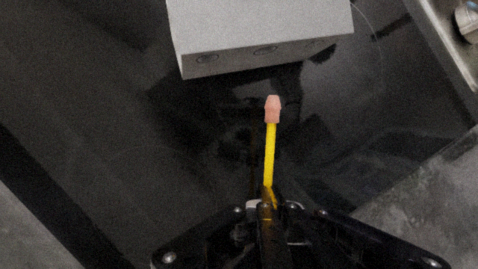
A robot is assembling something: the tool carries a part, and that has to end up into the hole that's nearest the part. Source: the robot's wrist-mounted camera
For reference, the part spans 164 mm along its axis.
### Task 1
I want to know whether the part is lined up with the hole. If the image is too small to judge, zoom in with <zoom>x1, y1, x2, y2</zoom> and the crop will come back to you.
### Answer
<zoom>210, 20, 360, 170</zoom>
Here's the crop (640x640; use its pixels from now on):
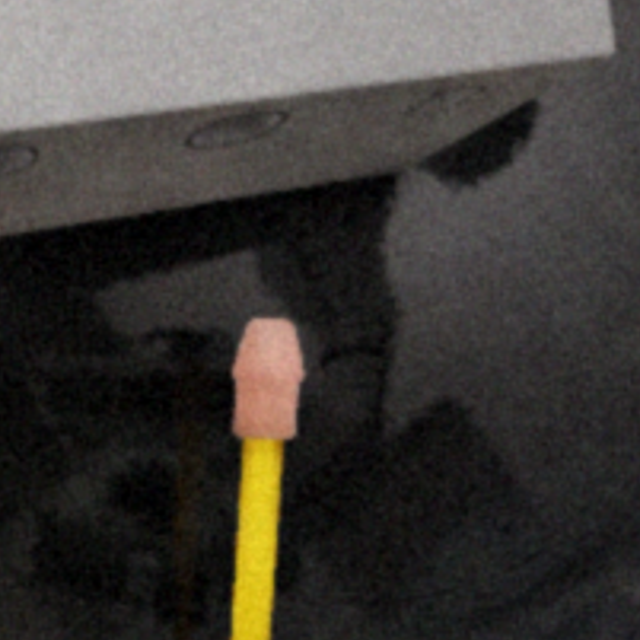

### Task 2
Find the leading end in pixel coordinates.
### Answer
[271, 319]

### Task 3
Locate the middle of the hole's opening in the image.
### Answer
[235, 130]

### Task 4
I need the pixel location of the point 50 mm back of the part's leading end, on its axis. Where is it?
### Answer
[254, 573]

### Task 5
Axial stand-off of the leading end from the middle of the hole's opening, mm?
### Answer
35.3 mm

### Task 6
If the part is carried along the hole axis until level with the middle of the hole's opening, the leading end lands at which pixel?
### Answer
[233, 131]

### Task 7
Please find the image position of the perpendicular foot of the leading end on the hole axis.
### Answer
[273, 319]

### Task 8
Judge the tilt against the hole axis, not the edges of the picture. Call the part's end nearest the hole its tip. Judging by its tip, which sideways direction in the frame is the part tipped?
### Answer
Right

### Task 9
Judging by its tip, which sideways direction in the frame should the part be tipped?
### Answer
Left
